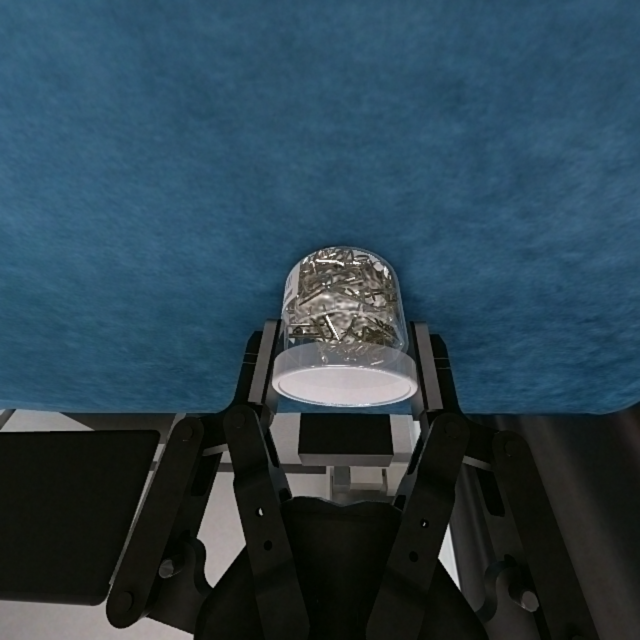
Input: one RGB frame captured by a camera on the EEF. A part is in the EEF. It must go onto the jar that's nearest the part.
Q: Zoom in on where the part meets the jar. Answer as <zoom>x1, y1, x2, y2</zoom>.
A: <zoom>200, 250, 440, 490</zoom>
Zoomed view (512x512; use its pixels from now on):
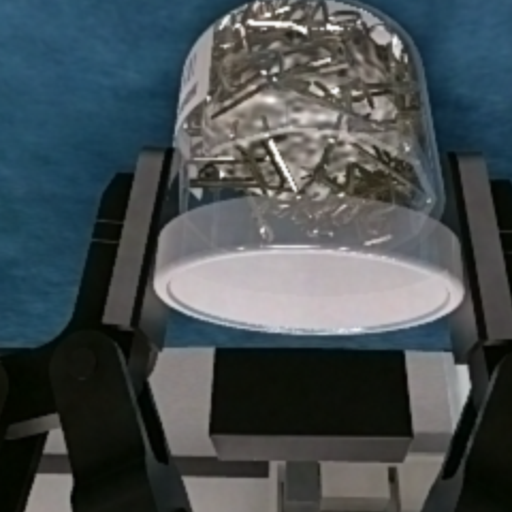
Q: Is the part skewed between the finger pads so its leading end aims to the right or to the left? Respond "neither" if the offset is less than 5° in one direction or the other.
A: neither
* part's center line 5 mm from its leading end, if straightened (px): (307, 277)
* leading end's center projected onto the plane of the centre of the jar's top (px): (306, 215)
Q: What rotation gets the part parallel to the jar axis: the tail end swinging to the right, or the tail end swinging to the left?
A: right
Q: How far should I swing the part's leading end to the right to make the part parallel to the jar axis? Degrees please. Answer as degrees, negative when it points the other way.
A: -2
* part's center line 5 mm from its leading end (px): (306, 279)
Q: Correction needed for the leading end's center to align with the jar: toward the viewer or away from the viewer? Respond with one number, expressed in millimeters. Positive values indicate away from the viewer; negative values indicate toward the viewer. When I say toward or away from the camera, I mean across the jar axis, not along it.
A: -3
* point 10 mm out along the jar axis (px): (304, 253)
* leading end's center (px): (306, 254)
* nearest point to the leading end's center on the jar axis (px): (304, 247)
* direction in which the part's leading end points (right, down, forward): [0.05, -0.88, 0.47]
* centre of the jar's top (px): (304, 208)
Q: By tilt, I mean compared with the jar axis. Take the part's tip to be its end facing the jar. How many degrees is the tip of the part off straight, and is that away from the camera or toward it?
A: 10°, toward the camera
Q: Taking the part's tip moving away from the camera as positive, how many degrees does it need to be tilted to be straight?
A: 10°
